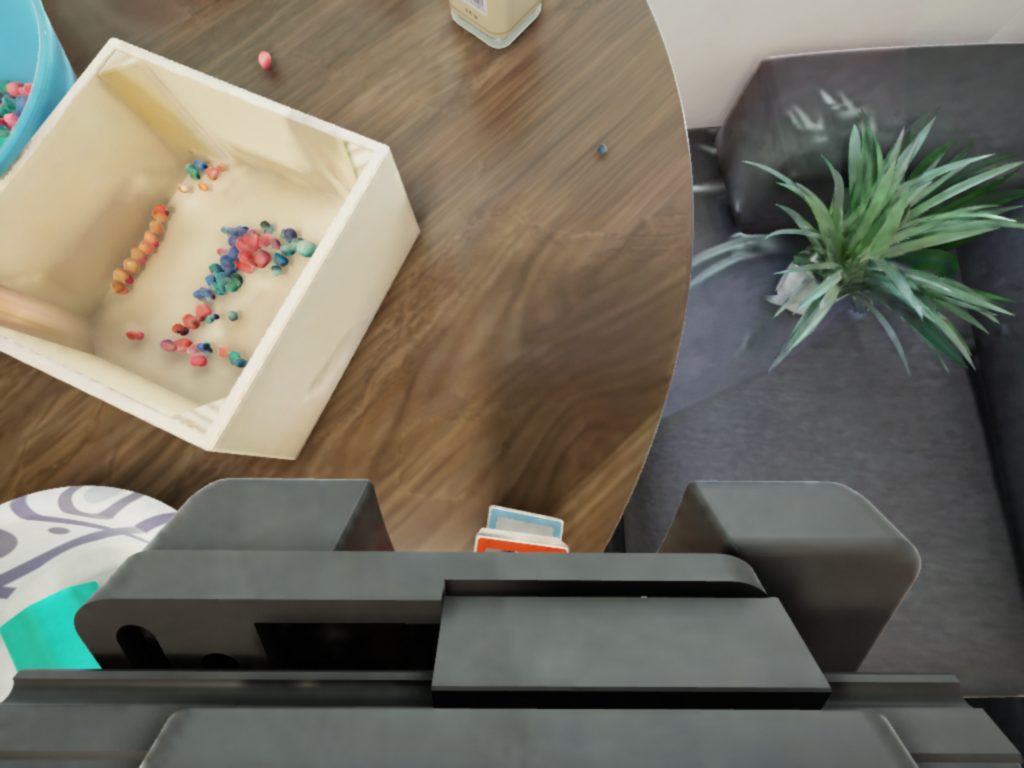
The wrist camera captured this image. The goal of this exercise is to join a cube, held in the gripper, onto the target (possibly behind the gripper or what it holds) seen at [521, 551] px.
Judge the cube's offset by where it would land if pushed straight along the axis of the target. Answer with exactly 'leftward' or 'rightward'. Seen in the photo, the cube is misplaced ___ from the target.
leftward
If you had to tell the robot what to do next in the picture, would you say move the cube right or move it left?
I'd say move it right.
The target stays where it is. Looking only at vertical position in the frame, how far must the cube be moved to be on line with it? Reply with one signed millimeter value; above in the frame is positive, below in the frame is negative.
+7 mm
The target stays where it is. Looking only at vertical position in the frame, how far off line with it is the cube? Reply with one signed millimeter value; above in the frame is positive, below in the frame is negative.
-7 mm
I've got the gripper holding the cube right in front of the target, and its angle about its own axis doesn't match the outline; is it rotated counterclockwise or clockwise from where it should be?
It's rotated 3° counterclockwise from where it should be.
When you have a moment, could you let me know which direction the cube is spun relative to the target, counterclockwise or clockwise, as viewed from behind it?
Counterclockwise
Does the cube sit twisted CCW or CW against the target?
It sits twisted 3° CCW.
